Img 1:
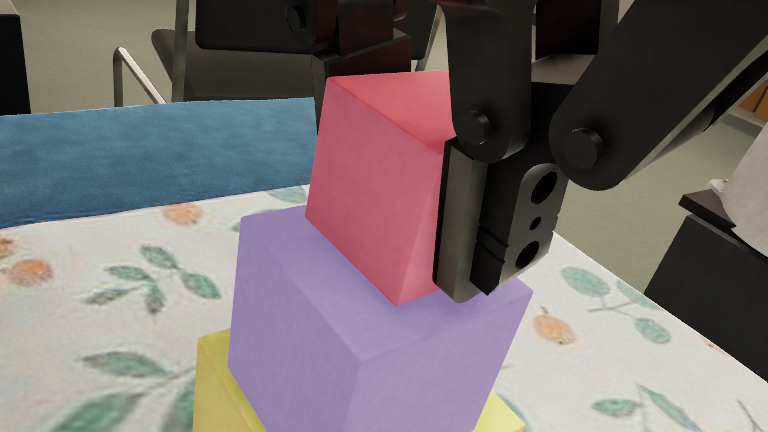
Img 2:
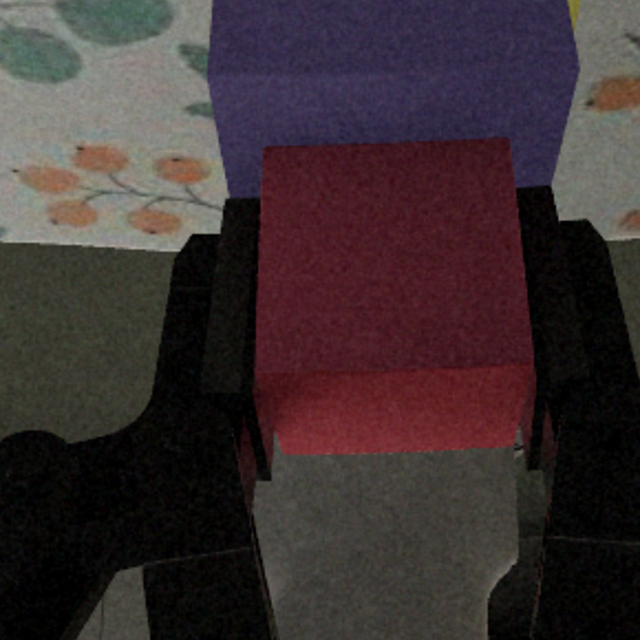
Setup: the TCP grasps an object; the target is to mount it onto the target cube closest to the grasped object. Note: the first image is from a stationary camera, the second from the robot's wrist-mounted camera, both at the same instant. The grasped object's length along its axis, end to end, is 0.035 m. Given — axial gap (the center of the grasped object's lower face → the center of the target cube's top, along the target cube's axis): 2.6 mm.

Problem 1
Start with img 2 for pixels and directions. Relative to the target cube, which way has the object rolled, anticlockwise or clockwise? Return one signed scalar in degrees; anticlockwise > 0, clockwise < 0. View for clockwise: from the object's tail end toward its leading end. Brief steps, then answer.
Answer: Across its leading end, its midline runs from (274, 205) to (502, 197)
Matched to the target cube, that would run from (274, 203) to (502, 199)
So it's rolled about 2° anticlockwise
So: 2
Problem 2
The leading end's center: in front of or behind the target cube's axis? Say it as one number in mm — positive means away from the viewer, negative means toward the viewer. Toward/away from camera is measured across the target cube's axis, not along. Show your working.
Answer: Img 2: leading end at (388, 202), target cube at (391, 172)
Img 1: leading end at (405, 241), target cube at (386, 253)
Let g be the gap along the axis, d the offset away from img 2's camera, and s the offset to the right in img 2
s ≈ -0.7 mm
In img 2 it looks 4.5 mm out along the axis: 0.86 g + 0.52 d = 4.5
In img 1 it looks 3.5 mm across the axis (right is positive): 0.68 d - 0.74 s = 3.5
Solving: g = 2.6 mm, d = 4.4 mm
So: 4.4
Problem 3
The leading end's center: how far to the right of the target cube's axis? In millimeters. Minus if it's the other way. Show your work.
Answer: Leading end at (388, 202), target cube at (391, 172)
Gap along the axis ≈ 2.6 mm
Pushed straight on, it lands at (388, 187)
Its miss has a component of 4.3 px to the left
Scale that way ≈ 6.64 px/mm
Offset = 4.3 / 6.64 = 0.6 mm
So: -0.6
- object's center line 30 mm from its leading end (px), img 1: (437, 124)
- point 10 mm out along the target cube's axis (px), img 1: (396, 217)
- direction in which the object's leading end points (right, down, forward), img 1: [-0.20, 0.83, 0.52]
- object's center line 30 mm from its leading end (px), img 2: (395, 386)
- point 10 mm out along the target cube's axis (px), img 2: (394, 231)
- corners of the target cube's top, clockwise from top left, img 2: (204, 76), (583, 67), (538, 243), (238, 252)
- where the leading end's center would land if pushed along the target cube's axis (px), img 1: (402, 250)
